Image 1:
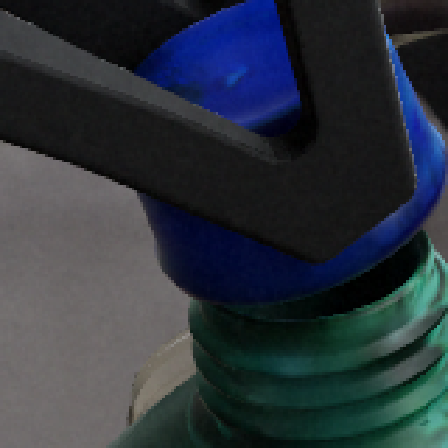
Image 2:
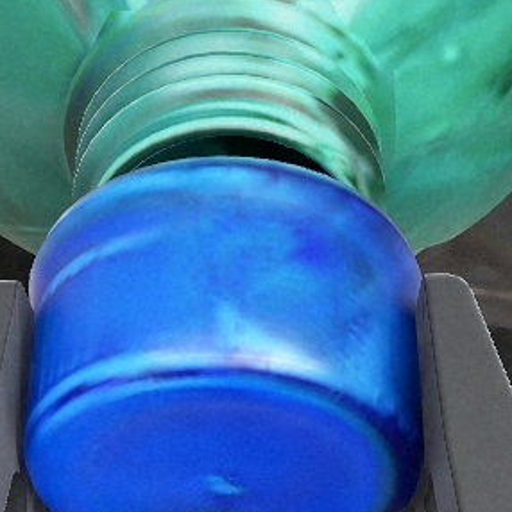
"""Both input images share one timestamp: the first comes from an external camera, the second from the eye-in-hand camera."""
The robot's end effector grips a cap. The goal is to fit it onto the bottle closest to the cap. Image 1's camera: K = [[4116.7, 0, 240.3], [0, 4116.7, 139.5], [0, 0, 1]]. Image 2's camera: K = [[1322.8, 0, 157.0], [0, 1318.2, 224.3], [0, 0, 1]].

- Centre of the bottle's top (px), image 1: (313, 260)
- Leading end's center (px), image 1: (305, 213)
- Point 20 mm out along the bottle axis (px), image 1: (289, 107)
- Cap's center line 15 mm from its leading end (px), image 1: (260, 106)
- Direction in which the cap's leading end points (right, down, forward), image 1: [0.35, 0.80, 0.49]
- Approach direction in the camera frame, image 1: [0.14, 0.86, 0.49]
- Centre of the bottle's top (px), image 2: (228, 247)
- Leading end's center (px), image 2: (224, 287)
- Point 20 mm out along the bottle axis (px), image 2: (229, 395)
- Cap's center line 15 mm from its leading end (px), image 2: (222, 428)
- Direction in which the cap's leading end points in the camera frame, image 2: [0.04, -0.75, 0.66]
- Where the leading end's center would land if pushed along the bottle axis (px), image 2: (224, 247)
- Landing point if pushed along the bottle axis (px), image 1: (313, 258)
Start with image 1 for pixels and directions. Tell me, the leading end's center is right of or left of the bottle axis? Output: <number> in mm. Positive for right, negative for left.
-0.1
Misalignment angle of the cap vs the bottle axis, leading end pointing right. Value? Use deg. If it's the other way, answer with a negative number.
12
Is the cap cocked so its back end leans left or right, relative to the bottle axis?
Left
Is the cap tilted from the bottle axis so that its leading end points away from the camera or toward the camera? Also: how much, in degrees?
1 deg away
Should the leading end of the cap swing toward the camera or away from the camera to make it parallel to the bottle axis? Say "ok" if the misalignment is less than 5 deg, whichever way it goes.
ok
